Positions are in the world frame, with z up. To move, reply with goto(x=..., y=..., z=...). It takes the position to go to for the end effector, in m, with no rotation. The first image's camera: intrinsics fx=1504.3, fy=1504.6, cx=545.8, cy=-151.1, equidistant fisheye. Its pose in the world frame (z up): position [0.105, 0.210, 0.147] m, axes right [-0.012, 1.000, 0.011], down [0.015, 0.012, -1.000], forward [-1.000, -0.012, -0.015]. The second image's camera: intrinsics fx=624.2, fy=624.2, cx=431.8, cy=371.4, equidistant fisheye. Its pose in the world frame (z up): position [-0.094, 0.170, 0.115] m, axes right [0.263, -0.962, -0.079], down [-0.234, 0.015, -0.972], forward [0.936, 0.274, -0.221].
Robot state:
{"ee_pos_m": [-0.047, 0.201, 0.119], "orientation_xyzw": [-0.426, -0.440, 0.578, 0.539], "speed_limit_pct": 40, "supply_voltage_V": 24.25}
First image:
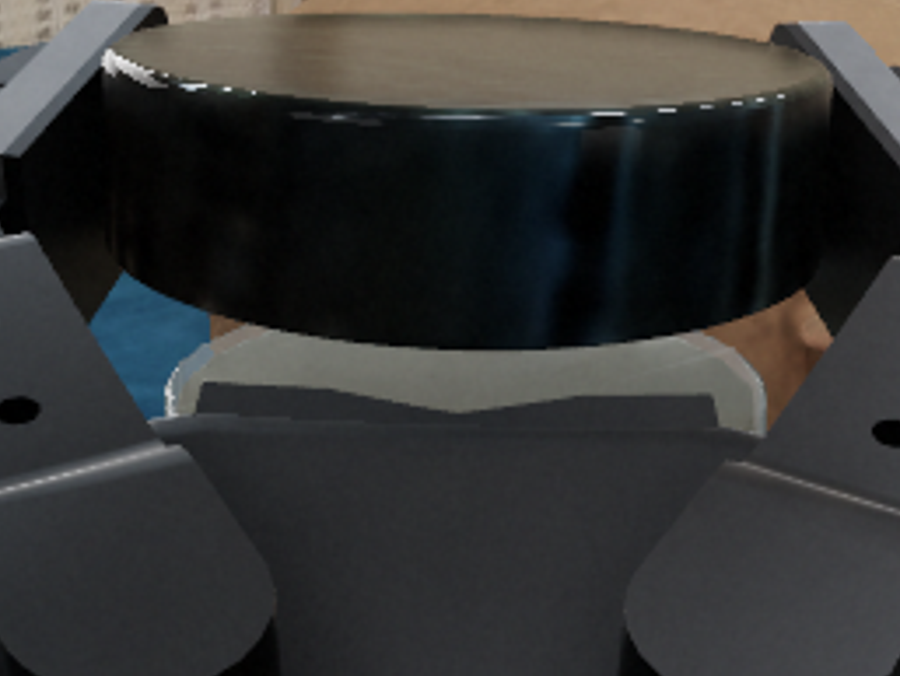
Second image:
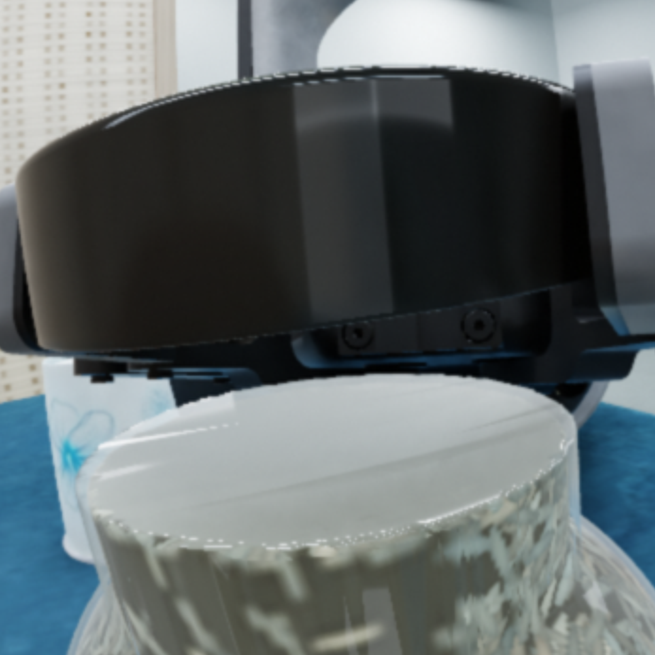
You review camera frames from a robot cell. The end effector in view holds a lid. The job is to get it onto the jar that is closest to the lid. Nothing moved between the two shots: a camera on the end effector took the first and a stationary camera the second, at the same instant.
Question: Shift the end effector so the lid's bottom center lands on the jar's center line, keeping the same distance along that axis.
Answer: goto(x=-0.051, y=0.201, z=0.119)
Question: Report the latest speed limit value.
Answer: 40%
